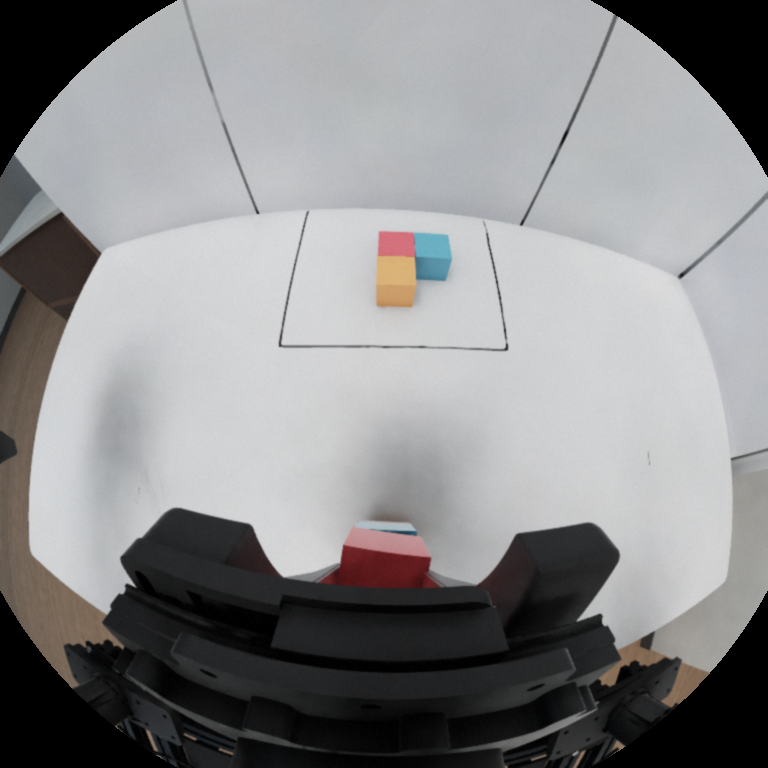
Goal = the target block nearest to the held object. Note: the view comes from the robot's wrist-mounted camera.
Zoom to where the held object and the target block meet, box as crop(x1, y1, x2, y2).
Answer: crop(340, 470, 460, 590)
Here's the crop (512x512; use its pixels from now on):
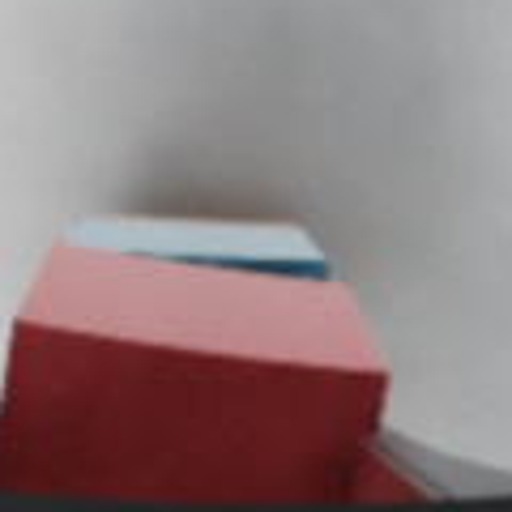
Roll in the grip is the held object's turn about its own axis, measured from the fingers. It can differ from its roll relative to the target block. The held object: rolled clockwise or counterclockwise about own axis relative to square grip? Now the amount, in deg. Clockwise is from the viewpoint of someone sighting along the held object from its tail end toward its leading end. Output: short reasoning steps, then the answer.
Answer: Across its leading end, its midline runs from (29, 374) to (320, 416)
Square in the fingers, that would run from (28, 389) to (322, 400)
So it's rolled about 7° clockwise
=> clockwise, 7°
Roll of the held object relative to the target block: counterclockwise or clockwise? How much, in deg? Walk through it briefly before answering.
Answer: Across its leading end, its midline runs from (29, 374) to (320, 416)
Matched to the target block, that would run from (28, 387) to (322, 403)
So it's rolled about 6° clockwise
=> clockwise, 6°
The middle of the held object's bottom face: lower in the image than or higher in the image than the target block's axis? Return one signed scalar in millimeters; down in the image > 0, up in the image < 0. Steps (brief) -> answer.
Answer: Leading end at (175, 398), target block at (187, 381)
Gap along the axis ≈ 18.5 mm
Pushed straight on, it lands at (174, 368)
Its miss has a component of 13.1 px up in the image
Scale that way ≈ 6.18 px/mm
Offset = 13.1 / 6.18 = 2.1 mm
=> -2.1
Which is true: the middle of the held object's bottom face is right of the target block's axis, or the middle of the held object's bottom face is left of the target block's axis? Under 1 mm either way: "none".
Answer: left
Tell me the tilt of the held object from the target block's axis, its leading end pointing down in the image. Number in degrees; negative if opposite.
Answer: -5
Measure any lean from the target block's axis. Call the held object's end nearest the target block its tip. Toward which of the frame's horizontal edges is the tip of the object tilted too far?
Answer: Toward the top edge
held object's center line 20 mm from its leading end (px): (174, 451)
